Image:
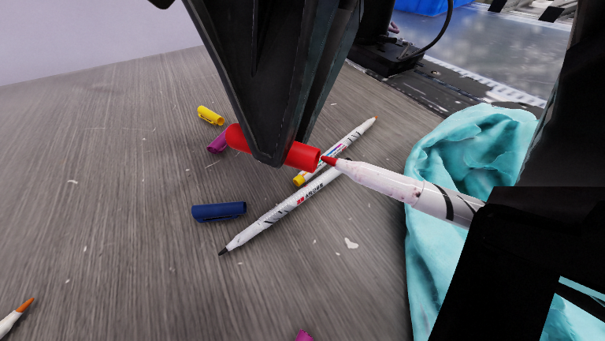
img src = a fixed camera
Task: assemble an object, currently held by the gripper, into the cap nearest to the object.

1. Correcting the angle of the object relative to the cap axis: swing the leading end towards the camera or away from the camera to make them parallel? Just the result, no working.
towards
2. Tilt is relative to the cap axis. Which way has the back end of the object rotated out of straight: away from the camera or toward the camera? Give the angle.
Toward the camera, 8°
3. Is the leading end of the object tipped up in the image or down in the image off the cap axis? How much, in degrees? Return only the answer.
4 deg up
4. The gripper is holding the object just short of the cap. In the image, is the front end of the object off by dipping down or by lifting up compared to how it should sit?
up
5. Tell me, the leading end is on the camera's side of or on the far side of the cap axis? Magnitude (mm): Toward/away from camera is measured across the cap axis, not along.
Can't tell exactly from this view: probably between 7.0 mm to the camera's side and 3.0 mm to the far side. I'd look again from closer, or from another side.
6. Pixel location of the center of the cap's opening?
(316, 161)
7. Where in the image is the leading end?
(320, 157)
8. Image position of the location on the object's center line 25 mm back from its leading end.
(383, 181)
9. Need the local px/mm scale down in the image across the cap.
2.4
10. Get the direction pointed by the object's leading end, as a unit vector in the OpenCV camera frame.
[-0.86, -0.36, 0.37]
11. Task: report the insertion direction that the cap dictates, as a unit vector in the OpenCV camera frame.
[-0.92, -0.31, 0.24]
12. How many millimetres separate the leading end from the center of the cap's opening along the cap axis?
1.4 mm
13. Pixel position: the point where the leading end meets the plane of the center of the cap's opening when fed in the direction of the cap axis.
(317, 156)
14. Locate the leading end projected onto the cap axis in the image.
(319, 162)
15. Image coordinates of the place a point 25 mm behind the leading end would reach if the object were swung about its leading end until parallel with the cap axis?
(384, 176)
